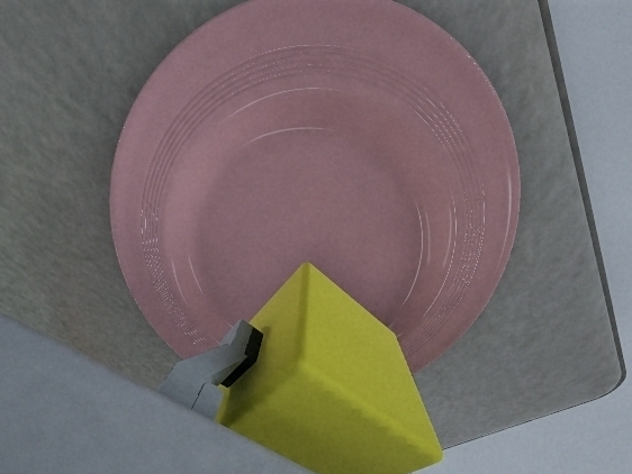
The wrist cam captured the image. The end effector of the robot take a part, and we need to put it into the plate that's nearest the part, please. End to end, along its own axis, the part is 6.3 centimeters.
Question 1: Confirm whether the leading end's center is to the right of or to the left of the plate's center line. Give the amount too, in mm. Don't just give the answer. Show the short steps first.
Leading end at (310, 336), plate at (305, 277)
Gap along the axis ≈ 20.1 mm
Pushed straight in, it lands at (310, 315)
Its miss has a component of 3.5 px right
Scale that way ≈ 1.81 px/mm
Offset = 3.5 / 1.81 = 1.9 mm
=> 1.9 mm right
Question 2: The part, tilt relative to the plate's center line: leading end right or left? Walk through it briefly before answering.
Leading end at (310, 336)
50 mm back along its center line: (308, 422)
If it were straight, that would be at (313, 420)
The difference has a component of 5.0 px left
At about 2.81 px/mm, that's 5.0 / 2.81 = 1.8 mm
Its tail end leans asin(1.8 / 50) = 2° that way, so its leading end points right
=> Right
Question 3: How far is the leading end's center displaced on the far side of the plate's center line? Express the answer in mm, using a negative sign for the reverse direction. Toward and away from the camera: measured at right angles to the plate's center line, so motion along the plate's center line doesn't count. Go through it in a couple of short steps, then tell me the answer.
Leading end at (310, 336), plate at (305, 277)
Gap along the axis ≈ 20.1 mm
Pushed straight in, it lands at (310, 315)
Its miss has a component of 38.7 px to the far side
Scale that way ≈ 1.6 px/mm
Offset = 38.7 / 1.6 = 24.2 mm
=> +24.2
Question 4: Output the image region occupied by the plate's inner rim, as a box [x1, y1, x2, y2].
[116, 3, 512, 399]
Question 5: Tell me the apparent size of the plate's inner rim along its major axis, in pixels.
404
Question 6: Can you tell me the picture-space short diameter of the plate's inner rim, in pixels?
390
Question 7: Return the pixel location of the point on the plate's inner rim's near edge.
(298, 0)
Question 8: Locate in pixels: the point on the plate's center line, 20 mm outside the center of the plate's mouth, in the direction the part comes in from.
(305, 294)
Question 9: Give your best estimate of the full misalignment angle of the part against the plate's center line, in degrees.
3
